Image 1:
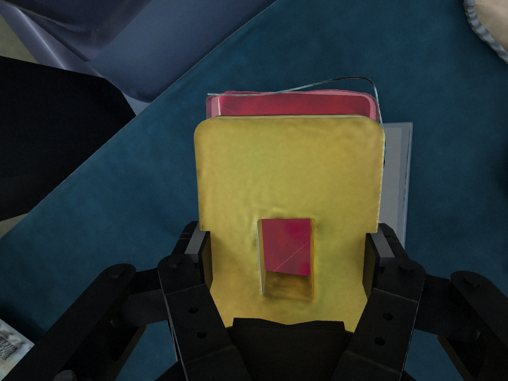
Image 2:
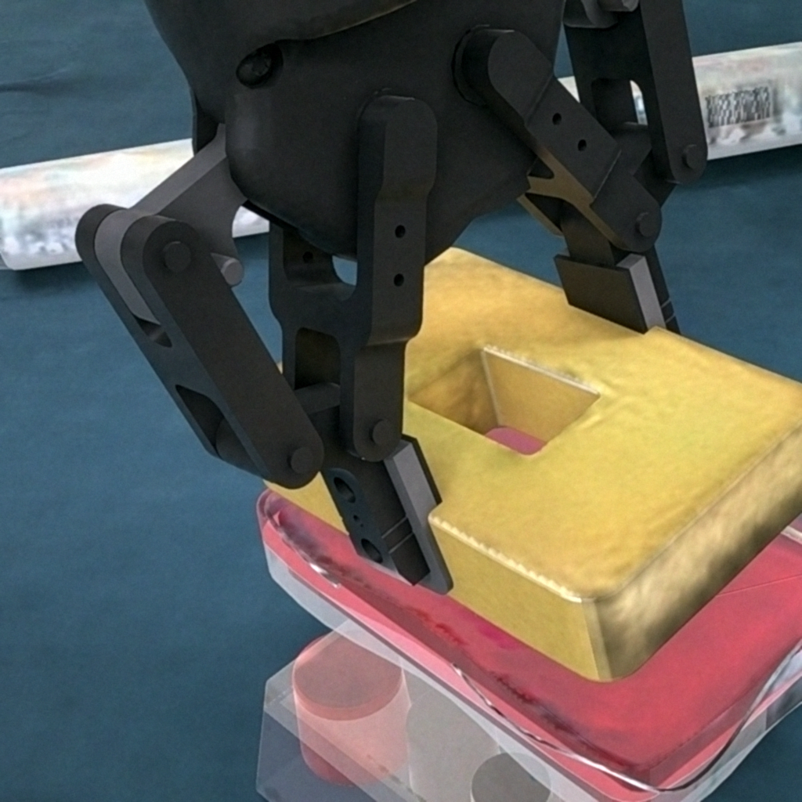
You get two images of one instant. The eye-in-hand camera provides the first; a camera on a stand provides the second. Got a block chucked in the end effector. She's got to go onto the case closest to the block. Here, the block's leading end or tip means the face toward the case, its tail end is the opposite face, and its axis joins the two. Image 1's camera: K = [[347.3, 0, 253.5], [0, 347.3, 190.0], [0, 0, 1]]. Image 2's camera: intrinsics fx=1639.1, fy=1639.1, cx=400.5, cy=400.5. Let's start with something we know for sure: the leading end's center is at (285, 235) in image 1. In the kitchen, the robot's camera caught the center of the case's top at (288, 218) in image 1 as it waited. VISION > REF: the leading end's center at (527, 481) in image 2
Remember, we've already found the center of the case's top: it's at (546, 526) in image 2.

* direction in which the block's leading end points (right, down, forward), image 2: [0.23, 0.76, 0.61]
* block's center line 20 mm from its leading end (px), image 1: (286, 254)
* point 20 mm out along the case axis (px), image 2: (542, 459)

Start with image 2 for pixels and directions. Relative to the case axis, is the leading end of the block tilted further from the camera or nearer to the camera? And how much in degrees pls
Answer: 0°
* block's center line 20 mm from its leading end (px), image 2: (510, 413)
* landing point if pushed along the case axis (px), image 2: (529, 515)

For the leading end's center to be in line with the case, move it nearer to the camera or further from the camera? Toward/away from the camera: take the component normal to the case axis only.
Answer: nearer

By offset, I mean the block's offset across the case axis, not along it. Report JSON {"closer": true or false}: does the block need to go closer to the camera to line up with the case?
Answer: {"closer": true}
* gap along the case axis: 10.6 mm
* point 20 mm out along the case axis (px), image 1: (284, 230)
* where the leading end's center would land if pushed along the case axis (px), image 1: (287, 229)

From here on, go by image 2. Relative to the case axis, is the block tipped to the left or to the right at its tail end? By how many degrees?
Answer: left, 8°

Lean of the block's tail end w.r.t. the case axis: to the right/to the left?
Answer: left

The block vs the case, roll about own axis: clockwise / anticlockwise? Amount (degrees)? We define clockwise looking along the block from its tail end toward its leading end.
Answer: 0°
